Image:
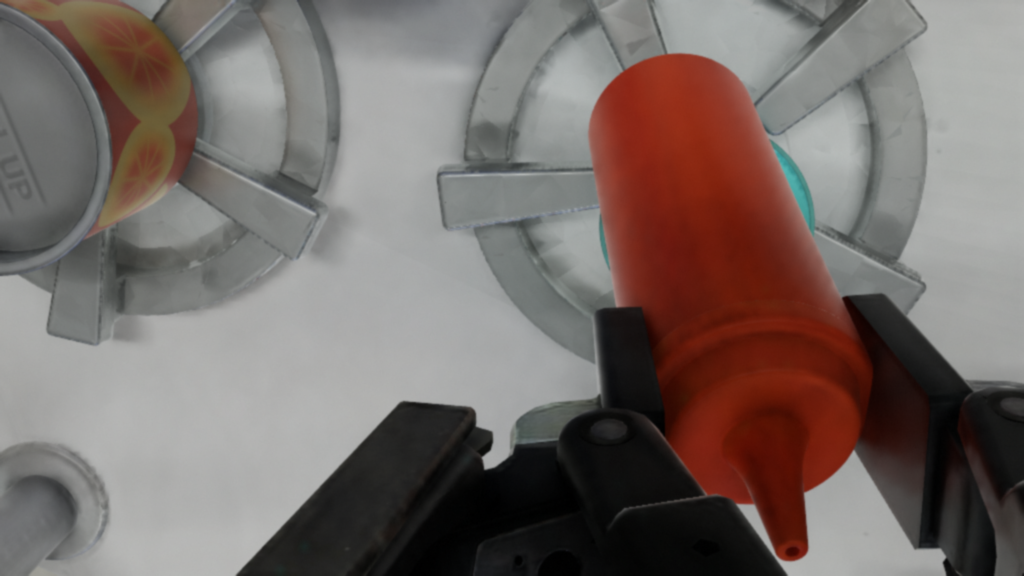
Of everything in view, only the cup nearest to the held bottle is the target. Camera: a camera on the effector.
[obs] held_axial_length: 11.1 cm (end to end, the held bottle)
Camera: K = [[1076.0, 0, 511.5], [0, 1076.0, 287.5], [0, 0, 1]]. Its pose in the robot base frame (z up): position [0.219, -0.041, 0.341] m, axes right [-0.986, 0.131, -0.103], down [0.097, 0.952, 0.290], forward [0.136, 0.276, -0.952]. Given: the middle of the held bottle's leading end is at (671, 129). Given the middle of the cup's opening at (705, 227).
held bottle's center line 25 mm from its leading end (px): (690, 192)
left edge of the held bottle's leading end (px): (587, 133)
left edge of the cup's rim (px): (603, 225)
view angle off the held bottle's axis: 30°
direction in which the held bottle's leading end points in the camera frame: [-0.03, -0.59, 0.80]
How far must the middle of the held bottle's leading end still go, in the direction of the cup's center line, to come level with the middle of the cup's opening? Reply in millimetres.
Can't tell exactly when looking along the axis: about 0 to 17 mm. A side view would help.
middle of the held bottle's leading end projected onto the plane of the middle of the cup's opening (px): (669, 121)
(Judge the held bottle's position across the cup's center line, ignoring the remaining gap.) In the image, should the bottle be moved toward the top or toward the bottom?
Bottom
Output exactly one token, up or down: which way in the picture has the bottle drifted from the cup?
up
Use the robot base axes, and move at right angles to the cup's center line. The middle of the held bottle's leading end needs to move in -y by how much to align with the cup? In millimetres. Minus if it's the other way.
-25
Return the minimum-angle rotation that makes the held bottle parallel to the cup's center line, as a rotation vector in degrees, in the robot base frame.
[20, 5, 0]
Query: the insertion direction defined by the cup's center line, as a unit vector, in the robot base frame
[0.00, 0.00, -1.00]
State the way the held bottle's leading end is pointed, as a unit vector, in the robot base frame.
[0.08, -0.35, -0.93]
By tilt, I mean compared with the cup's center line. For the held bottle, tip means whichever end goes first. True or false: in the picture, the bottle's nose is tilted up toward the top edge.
True
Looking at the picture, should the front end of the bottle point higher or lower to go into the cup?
lower
